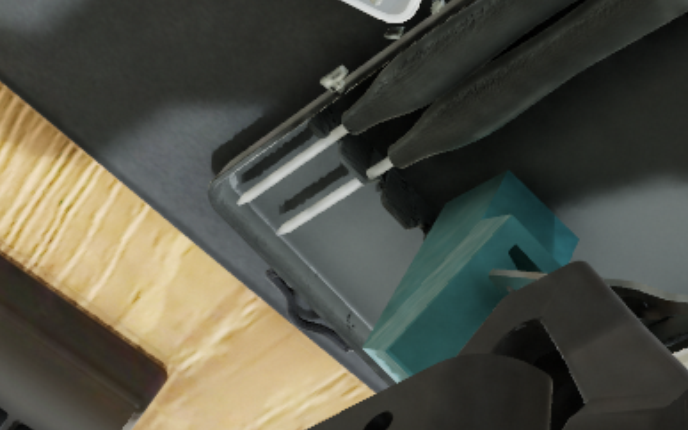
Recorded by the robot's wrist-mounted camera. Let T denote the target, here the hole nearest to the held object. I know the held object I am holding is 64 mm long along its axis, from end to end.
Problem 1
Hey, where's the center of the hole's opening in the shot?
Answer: x=527, y=268

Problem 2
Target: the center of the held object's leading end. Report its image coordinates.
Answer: x=499, y=286

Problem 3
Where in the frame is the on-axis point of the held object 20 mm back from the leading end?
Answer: x=576, y=294

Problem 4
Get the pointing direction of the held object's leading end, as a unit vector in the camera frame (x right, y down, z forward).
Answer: [-0.52, -0.01, 0.85]

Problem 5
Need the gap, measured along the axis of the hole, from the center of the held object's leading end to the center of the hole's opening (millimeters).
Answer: 1.4

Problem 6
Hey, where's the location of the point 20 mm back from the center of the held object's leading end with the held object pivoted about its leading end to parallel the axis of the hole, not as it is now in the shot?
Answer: x=547, y=285

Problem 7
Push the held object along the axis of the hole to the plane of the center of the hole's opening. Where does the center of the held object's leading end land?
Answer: x=496, y=286

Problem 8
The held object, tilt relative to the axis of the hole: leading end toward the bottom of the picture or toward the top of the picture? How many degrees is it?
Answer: 4.6° up

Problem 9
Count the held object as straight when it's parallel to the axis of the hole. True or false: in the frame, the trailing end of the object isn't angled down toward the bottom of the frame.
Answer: False

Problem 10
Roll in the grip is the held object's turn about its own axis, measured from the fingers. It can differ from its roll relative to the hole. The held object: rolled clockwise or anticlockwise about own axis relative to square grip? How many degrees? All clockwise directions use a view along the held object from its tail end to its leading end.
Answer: 0.5° anticlockwise

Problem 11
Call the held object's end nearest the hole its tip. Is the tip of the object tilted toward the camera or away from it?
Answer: toward

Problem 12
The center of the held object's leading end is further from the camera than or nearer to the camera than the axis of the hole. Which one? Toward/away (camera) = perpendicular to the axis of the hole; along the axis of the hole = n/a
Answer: nearer

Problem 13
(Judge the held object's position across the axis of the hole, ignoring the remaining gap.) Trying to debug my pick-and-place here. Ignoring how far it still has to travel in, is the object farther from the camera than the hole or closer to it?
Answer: Closer

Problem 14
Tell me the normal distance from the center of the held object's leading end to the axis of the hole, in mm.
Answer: 6.1
